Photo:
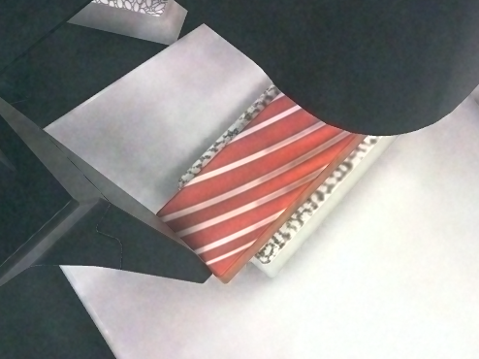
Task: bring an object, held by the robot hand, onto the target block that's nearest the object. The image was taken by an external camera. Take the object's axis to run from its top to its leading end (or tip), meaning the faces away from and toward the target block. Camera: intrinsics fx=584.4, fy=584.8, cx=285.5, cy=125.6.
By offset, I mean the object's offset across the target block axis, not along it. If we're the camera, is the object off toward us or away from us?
toward us
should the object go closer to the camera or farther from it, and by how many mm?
farther from the camera, 8.1 mm
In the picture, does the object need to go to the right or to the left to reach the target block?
It needs to go to the right.
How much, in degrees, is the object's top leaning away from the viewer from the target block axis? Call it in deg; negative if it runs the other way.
2
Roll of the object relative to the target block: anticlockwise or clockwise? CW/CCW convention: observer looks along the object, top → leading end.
Clockwise
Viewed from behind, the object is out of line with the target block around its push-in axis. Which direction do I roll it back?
Counterclockwise
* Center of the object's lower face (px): (288, 159)
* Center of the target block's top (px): (300, 136)
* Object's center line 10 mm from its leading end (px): (286, 146)
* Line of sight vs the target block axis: 22°
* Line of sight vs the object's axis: 21°
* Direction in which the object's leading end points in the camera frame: [0.06, 0.41, 0.91]
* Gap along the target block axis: 2.5 mm
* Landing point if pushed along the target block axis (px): (288, 162)
